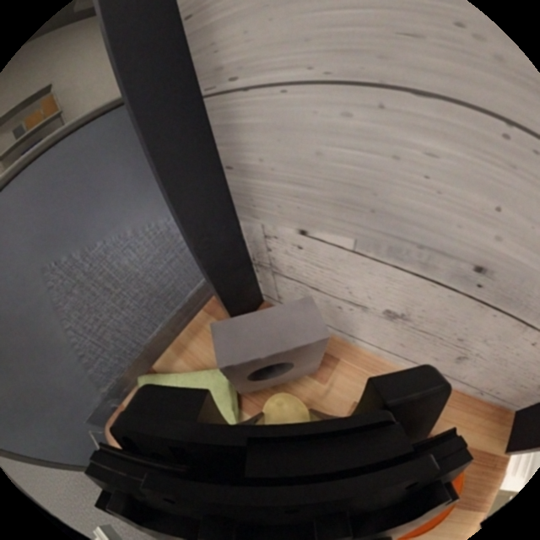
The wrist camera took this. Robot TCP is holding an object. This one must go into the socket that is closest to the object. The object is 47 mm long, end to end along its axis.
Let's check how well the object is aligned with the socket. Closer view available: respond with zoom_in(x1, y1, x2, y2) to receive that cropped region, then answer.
zoom_in(240, 340, 340, 440)
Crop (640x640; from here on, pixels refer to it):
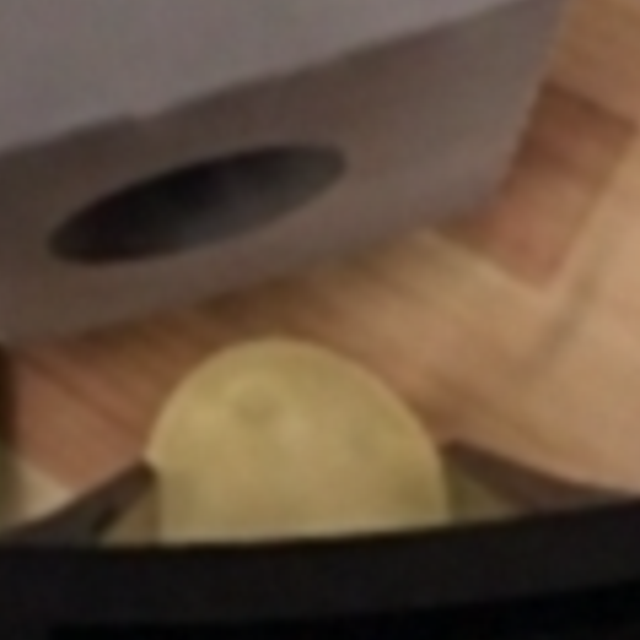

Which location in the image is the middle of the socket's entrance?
(199, 209)

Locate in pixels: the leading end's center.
(239, 345)

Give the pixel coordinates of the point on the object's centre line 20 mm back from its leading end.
(295, 514)

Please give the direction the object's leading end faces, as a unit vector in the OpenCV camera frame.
[-0.29, -0.77, 0.57]

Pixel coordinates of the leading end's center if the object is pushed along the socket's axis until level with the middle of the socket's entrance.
(194, 203)

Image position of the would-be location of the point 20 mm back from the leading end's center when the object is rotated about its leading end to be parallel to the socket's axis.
(295, 513)

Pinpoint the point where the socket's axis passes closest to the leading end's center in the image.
(243, 349)

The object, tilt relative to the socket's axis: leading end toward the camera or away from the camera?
toward

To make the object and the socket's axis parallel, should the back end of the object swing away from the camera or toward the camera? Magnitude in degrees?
toward, 6°

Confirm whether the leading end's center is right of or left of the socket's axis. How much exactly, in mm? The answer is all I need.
left, 0.3 mm

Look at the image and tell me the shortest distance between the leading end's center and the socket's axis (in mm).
2.9 mm
